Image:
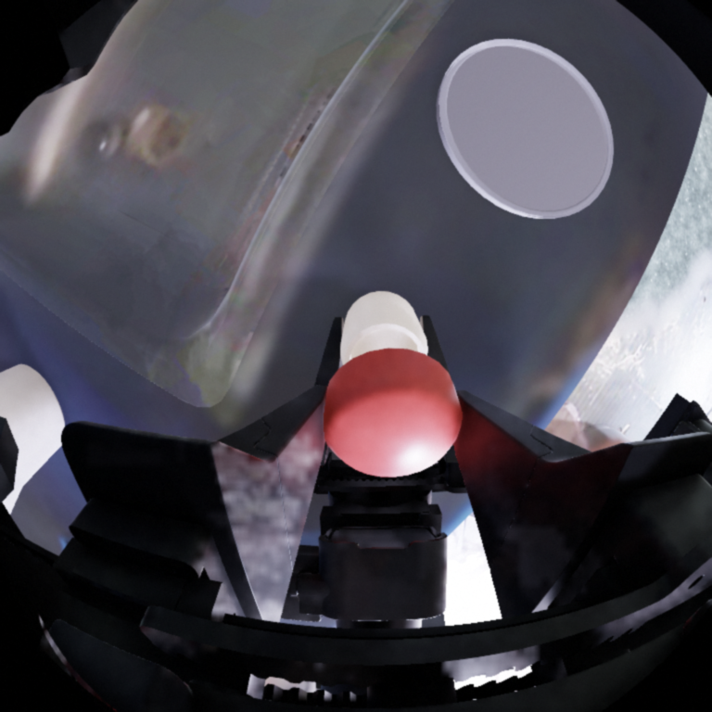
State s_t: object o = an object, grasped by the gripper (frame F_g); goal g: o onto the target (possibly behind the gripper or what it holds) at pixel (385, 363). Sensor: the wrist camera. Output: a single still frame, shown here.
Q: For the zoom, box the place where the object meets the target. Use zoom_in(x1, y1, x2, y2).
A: zoom_in(270, 260, 510, 500)
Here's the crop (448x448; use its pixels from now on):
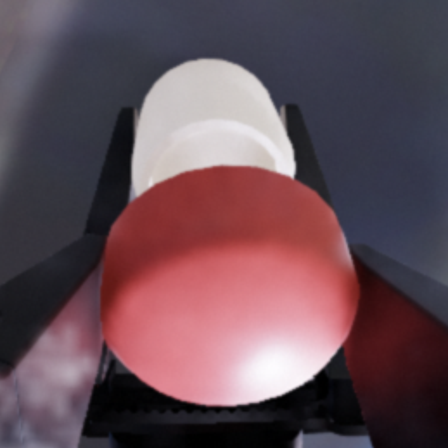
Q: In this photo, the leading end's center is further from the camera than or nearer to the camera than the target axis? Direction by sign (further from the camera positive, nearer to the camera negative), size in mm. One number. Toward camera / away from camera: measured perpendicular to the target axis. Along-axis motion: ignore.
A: 0
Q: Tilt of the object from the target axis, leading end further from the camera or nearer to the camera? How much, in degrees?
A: nearer, 14.5 deg
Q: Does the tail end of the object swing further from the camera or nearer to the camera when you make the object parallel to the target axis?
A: nearer
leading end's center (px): [225, 267]
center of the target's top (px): [216, 194]
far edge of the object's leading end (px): [233, 346]
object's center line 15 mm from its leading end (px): [230, 331]
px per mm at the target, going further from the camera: 4.2
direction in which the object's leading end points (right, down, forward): [0.02, -0.56, 0.83]
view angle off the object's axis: 42.3 deg
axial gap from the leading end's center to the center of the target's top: 34 mm
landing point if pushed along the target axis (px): [217, 194]
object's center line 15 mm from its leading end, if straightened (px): [230, 312]
